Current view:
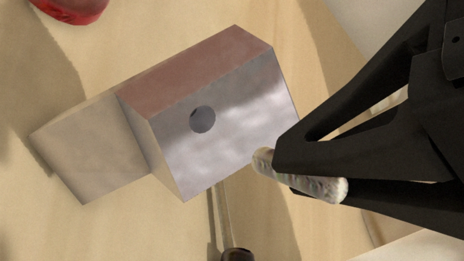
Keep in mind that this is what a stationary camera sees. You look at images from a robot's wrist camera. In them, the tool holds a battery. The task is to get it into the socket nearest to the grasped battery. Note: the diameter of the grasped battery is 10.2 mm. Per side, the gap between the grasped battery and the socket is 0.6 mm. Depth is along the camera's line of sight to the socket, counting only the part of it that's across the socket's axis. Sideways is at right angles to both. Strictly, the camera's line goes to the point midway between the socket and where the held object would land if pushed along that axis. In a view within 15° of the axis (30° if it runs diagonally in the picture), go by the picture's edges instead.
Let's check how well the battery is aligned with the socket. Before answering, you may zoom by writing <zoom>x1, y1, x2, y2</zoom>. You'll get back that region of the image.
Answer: <zoom>160, 30, 330, 200</zoom>
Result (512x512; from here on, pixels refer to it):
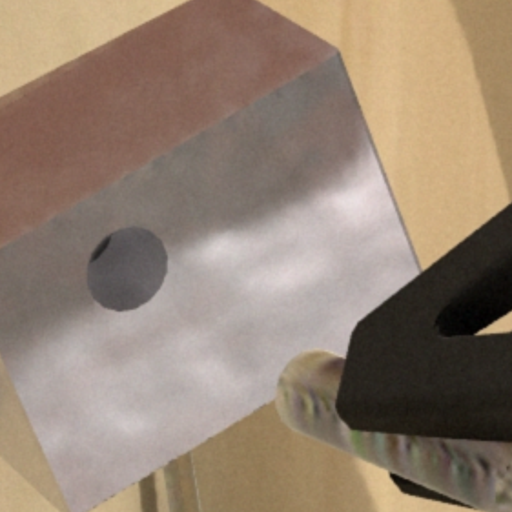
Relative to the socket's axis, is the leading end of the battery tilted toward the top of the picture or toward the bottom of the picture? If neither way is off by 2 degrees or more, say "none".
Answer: Down
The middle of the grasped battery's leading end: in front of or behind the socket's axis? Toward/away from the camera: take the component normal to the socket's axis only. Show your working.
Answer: Leading end at [303, 387], socket at [127, 269]
Gap along the axis ≈ 41.6 mm
Pushed straight in, it lands at [154, 273]
Its miss has a component of 24.3 px away from the viewer
Scale that way ≈ 6.61 px/mm
Offset = 24.3 / 6.61 = 3.7 mm
So: Behind
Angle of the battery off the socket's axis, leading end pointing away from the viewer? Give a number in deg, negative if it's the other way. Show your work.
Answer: Leading end at [303, 387]
30 mm back along its center line: [457, 450]
If it were straight, that would be at [424, 480]
The difference has a component of 9.8 px away from the viewer
At about 7.04 px/mm, that's 9.8 / 7.04 = 1.4 mm
Its tail end leans asin(1.4 / 30) = 3° that way, so its leading end points toward the viewer
So: -3
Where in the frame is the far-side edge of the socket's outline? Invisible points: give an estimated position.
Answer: [157, 292]
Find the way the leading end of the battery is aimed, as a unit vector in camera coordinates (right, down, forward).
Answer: [-0.56, -0.22, 0.80]
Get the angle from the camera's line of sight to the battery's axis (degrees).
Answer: 39
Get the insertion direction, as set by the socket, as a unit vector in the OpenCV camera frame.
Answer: [-0.44, -0.33, 0.84]
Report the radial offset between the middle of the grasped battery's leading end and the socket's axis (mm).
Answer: 4.0
